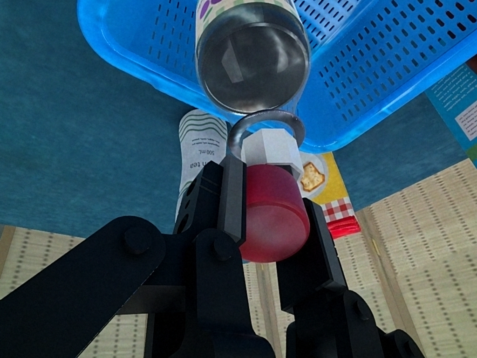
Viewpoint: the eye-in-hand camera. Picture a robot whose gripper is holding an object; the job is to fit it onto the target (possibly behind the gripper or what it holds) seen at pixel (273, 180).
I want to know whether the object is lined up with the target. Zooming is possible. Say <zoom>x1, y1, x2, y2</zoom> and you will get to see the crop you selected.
<zoom>140, 120, 320, 300</zoom>
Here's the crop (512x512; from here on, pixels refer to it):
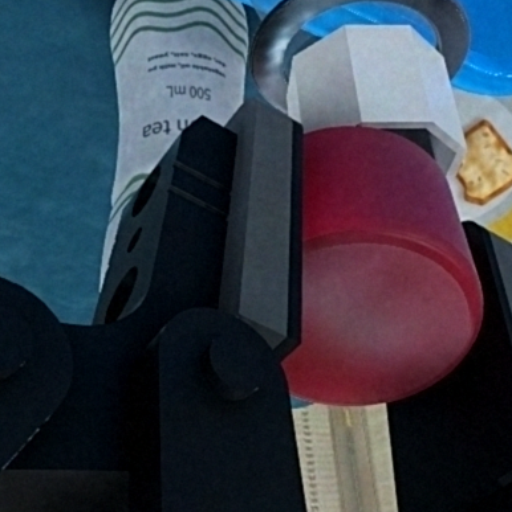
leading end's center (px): [344, 218]
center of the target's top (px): [380, 171]
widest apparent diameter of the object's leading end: 218 px
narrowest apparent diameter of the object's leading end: 171 px
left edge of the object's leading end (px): [237, 235]
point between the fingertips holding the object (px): [344, 247]
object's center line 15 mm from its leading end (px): [353, 294]
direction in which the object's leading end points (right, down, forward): [-0.01, -0.56, 0.83]
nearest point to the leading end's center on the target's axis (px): [388, 213]
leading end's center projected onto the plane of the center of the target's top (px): [337, 176]
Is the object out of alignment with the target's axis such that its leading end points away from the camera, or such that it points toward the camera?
away
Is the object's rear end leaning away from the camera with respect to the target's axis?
no
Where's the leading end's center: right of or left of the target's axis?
left
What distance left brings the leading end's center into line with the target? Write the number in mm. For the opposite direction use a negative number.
-6
